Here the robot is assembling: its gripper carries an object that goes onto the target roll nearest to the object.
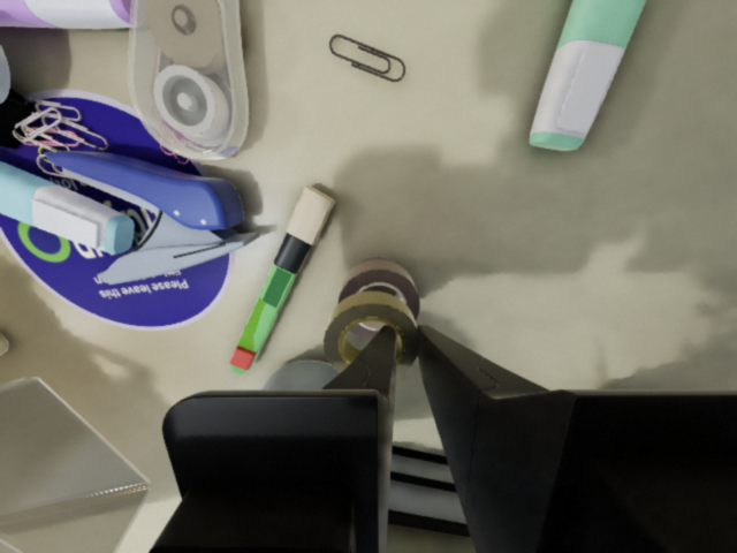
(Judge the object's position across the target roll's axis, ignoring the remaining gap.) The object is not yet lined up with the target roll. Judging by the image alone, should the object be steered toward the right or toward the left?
Toward the right

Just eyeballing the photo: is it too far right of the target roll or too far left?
It's too far left.

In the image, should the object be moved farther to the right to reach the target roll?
Yes
